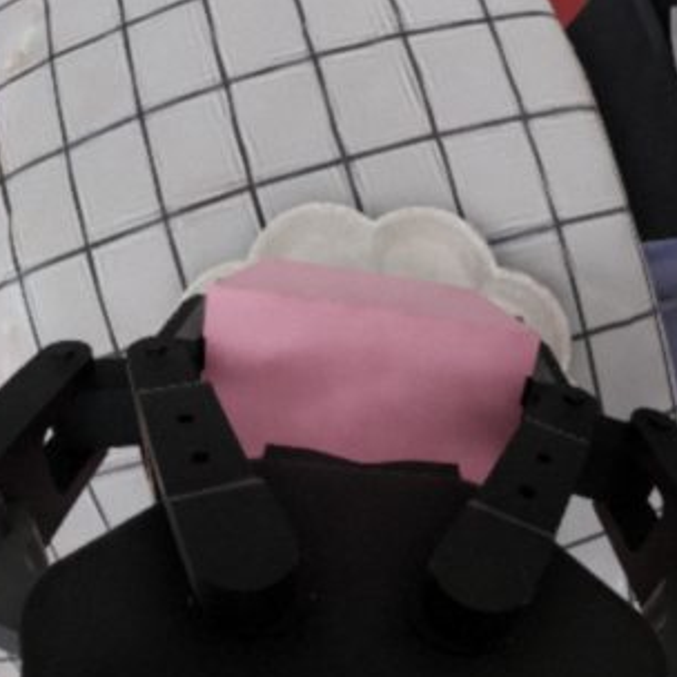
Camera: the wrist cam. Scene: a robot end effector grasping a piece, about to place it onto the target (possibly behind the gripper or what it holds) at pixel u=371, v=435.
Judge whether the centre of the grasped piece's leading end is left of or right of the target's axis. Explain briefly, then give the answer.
Leading end at (355, 372), target at (371, 435)
Gap along the axis ≈ 16.7 mm
Pushed straight on, it lands at (355, 364)
Its miss has a component of 15.1 px left
Scale that way ≈ 2.67 px/mm
Offset = 15.1 / 2.67 = 5.7 mm
Final answer: Left

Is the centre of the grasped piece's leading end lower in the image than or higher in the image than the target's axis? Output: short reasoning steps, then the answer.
Leading end at (355, 372), target at (371, 435)
Gap along the axis ≈ 16.7 mm
Pushed straight on, it lands at (355, 364)
Its miss has a component of 70.9 px up in the image
Scale that way ≈ 2.6 px/mm
Offset = 70.9 / 2.6 = 27.3 mm
Final answer: Higher

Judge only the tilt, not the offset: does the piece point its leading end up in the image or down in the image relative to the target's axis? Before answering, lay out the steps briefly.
Leading end at (355, 372)
50 mm back along its center line: (351, 429)
If it were straight, that would be at (352, 405)
The difference has a component of 24.3 px down in the image
At about 3.86 px/mm, that's 24.3 / 3.86 = 6.3 mm
Its back end leans asin(6.3 / 50) = 7° that way, so its leading end points up in the image
Final answer: Up

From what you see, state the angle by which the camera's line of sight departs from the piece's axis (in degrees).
17
